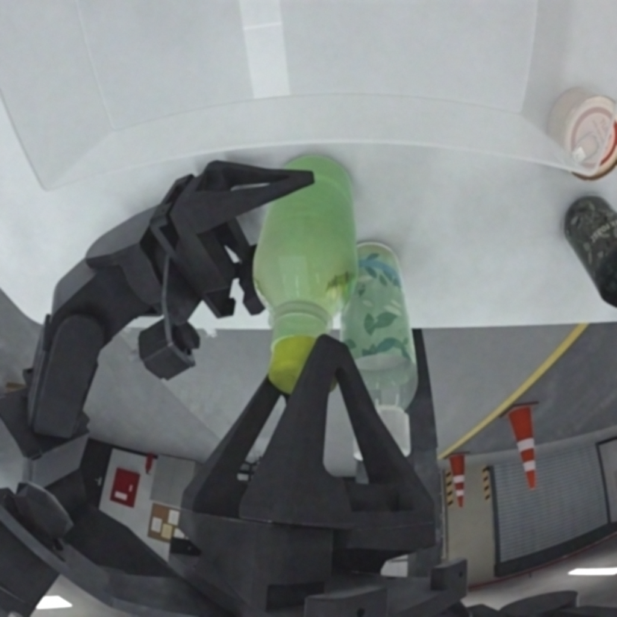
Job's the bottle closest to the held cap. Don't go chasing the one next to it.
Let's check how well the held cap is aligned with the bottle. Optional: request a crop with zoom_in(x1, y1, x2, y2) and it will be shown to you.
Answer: zoom_in(220, 270, 370, 420)
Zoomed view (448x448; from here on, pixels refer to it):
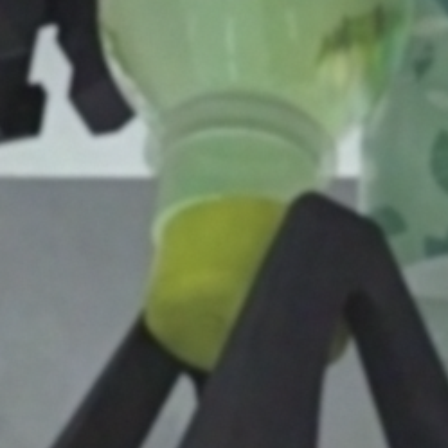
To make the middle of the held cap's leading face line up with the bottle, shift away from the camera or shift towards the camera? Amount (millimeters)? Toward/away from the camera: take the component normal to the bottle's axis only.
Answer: away, 6 mm
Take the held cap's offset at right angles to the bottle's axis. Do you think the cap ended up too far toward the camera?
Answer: Yes
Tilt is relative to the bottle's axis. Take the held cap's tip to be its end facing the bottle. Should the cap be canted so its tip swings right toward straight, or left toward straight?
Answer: Left
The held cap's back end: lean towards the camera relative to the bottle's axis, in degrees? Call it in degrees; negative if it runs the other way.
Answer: 3
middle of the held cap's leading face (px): (259, 257)
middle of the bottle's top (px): (232, 241)
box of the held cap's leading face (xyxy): [160, 196, 359, 309]
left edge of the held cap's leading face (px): (159, 241)
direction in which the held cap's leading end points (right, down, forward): [0.14, -0.74, 0.66]
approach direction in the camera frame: [0.06, -0.78, 0.63]
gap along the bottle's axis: 6 mm
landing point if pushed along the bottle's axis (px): (261, 224)
